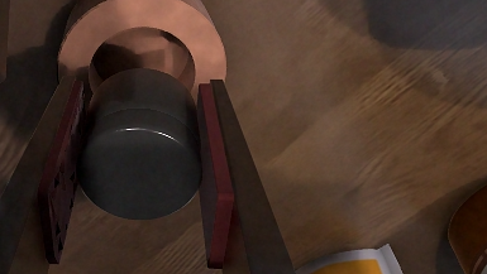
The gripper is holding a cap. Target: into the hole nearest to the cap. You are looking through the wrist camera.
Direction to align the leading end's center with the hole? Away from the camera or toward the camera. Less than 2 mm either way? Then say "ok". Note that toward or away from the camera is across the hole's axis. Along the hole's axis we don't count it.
Toward
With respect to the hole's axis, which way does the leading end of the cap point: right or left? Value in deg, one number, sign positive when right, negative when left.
4
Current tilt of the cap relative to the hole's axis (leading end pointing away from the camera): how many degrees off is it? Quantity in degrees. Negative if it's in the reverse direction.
2
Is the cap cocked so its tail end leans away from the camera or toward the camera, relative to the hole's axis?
Toward
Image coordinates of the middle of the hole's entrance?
(142, 76)
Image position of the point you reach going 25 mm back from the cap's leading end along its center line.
(139, 173)
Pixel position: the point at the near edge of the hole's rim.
(138, 27)
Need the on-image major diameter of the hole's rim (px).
107 px
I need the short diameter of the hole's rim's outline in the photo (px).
93 px
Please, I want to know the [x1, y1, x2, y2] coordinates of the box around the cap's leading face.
[88, 68, 196, 158]
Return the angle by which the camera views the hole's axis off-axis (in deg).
29°
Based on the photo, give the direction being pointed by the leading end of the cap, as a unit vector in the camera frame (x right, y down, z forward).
[0.03, -0.52, 0.86]
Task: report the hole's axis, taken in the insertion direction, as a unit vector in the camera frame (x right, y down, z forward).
[-0.05, -0.53, 0.84]
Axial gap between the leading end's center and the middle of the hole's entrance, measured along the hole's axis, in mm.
15.8 mm
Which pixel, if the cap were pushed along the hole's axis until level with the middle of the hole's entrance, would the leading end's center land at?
(140, 88)
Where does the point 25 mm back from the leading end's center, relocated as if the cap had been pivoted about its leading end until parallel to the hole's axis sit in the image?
(147, 175)
